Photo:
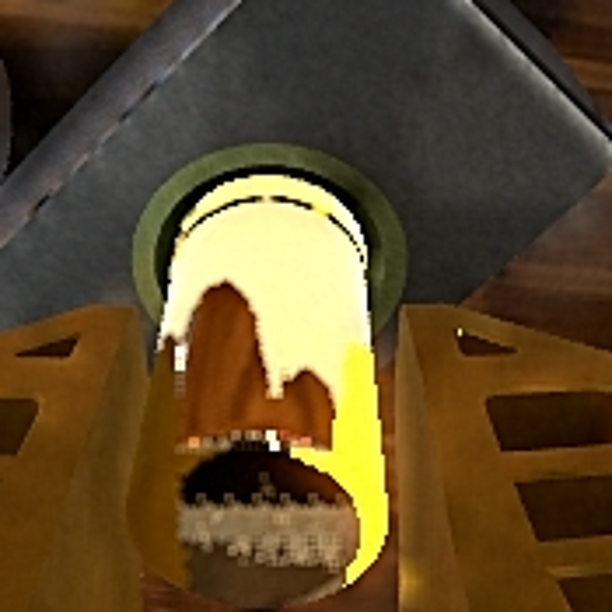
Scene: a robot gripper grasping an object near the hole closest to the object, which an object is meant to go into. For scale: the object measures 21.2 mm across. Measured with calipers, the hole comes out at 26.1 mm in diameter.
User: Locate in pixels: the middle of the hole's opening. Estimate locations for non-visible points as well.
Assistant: (269, 267)

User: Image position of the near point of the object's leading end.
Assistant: (272, 175)

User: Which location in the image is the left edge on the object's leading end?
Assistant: (174, 255)

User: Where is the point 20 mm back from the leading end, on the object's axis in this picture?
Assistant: (265, 370)

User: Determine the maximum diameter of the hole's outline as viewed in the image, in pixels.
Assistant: 230 px

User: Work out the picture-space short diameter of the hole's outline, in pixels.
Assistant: 193 px

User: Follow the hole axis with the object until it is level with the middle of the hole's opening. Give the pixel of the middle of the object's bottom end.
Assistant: (270, 253)

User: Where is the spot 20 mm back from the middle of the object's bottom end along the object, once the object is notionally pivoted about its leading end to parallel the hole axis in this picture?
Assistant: (266, 369)

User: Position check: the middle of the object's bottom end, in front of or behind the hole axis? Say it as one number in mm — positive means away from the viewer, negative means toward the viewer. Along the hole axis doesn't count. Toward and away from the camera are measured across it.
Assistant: -2.0
